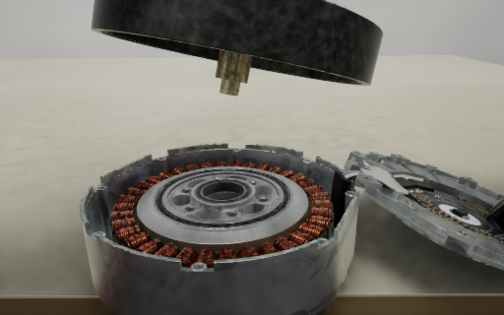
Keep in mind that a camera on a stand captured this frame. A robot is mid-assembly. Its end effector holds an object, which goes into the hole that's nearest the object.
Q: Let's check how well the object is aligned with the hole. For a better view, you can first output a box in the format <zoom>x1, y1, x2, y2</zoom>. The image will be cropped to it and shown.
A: <zoom>140, 0, 420, 280</zoom>
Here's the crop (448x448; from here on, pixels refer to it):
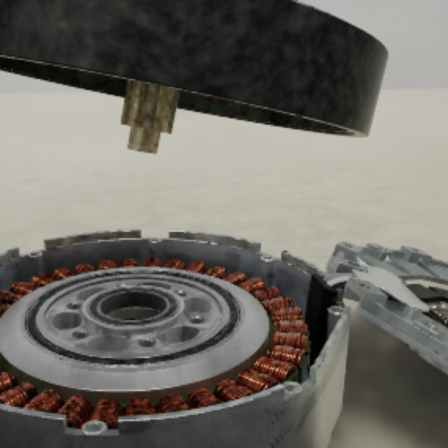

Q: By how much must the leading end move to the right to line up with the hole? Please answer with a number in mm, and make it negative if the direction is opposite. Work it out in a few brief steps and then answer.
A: Leading end at x=142, y=151, hole at x=133, y=305
Gap along the axis ≈ 35.0 mm
Pushed straight in, it lands at x=146, y=308
Its miss has a component of 13.1 px to the right
Scale that way ≈ 4.47 px/mm
Offset = 13.1 / 4.47 = 2.9 mm
Final answer: -2.9

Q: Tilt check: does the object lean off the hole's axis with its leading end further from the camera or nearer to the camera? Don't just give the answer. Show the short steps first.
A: If it were straight, the object would be seen about 79° from end-on
It's seen about 87° from end-on
Its back end leans 87 - 79 = 8° further from the camera, so its leading end points nearer to the camera
Final answer: nearer

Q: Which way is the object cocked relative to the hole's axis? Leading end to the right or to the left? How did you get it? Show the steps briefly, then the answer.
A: Leading end at x=142, y=151
20 mm back along its center line: x=160, y=50
If it were straight, that would be at x=139, y=47
The difference has a component of 21.3 px to the right
At about 5.13 px/mm, that's 21.3 / 5.13 = 4.2 mm
Its back end leans asin(4.2 / 20) = 12° that way, so its leading end points to the left
Final answer: left

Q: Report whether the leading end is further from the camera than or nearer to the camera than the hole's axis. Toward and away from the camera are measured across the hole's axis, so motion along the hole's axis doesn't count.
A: nearer

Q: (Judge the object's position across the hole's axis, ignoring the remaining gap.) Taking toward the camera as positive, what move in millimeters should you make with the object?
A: -1.8 mm

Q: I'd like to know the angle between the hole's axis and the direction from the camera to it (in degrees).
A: 65°

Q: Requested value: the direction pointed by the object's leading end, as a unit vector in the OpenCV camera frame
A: [-0.19, 0.96, 0.19]

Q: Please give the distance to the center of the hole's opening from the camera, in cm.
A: 14.1 cm

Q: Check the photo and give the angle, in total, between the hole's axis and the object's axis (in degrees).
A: 14°
